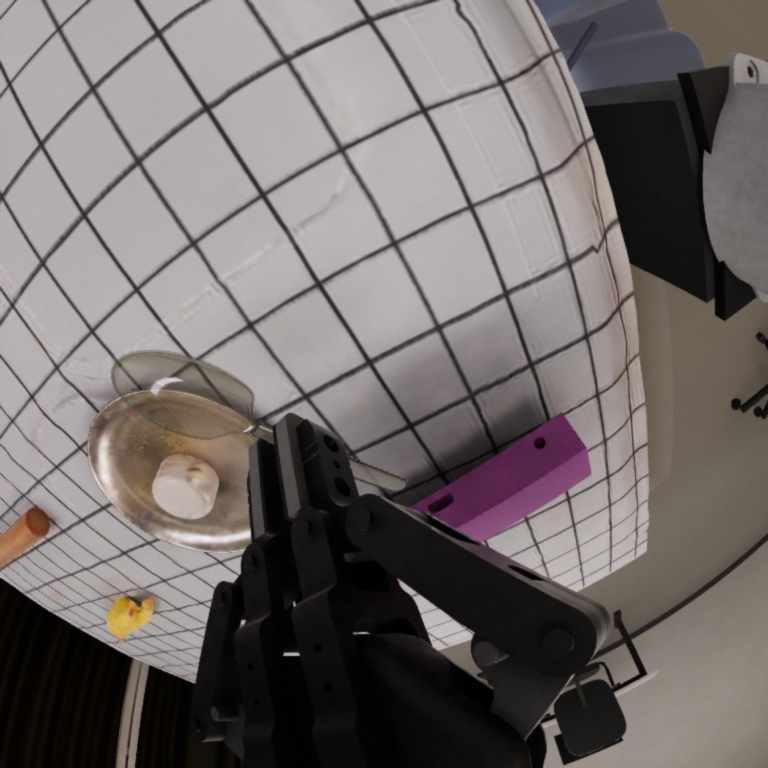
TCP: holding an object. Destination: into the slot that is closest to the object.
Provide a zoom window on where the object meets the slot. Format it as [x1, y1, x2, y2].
[340, 420, 470, 550]
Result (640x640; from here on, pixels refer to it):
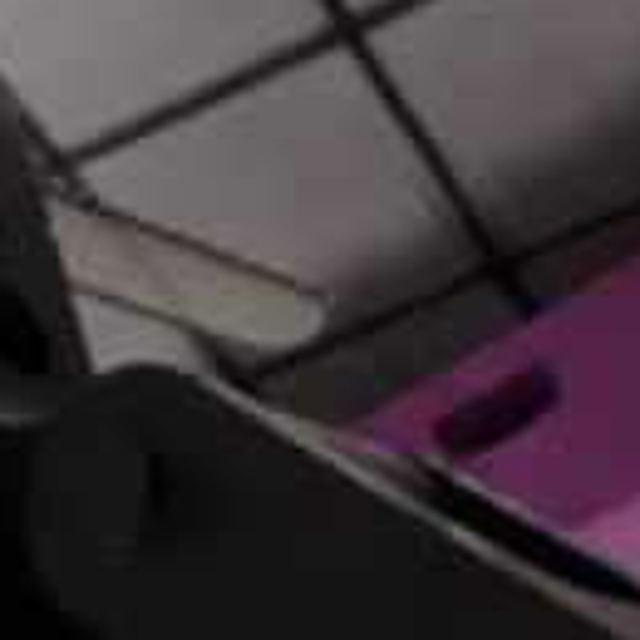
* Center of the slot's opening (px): (497, 414)
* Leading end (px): (311, 332)
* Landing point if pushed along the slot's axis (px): (415, 384)
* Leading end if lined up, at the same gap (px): (399, 364)
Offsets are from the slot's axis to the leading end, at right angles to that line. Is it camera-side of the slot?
No.
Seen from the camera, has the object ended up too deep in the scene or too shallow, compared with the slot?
Too deep
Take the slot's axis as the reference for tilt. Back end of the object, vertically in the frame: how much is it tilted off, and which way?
4°, down
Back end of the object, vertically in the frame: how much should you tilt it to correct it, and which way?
4°, up
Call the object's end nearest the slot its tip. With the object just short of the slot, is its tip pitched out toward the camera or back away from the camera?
Out toward the camera
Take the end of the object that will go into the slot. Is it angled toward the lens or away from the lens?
Toward the lens
